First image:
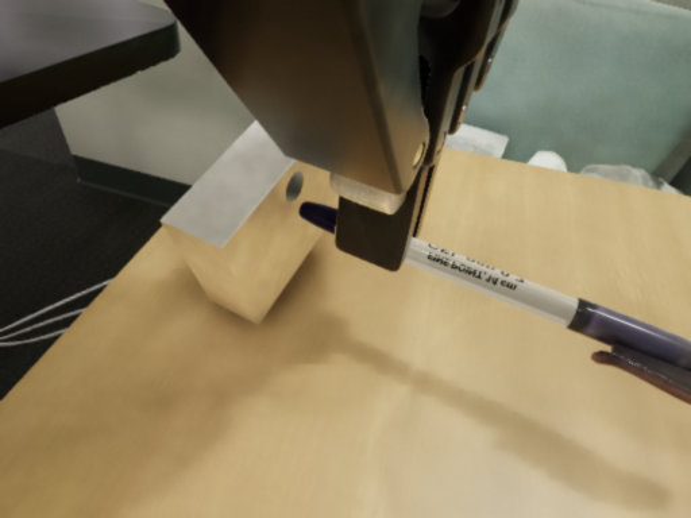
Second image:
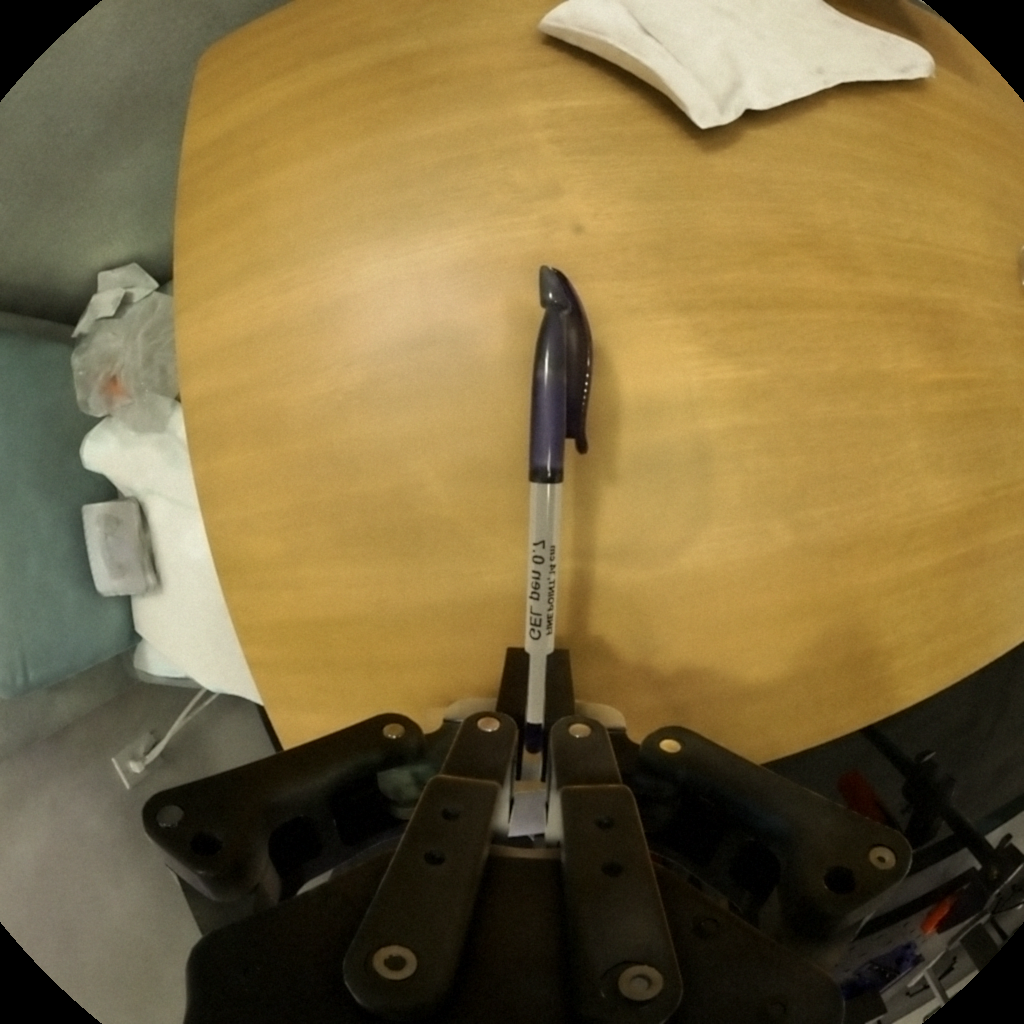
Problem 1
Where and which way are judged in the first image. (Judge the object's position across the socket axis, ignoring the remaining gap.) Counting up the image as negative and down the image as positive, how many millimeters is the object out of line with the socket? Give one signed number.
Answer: +6 mm

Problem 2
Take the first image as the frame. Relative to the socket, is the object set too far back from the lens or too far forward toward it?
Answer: Too far back from the lens, 3 mm.

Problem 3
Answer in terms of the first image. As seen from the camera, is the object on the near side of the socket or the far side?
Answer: far

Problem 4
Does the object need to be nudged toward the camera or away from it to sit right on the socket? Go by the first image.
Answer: Toward it
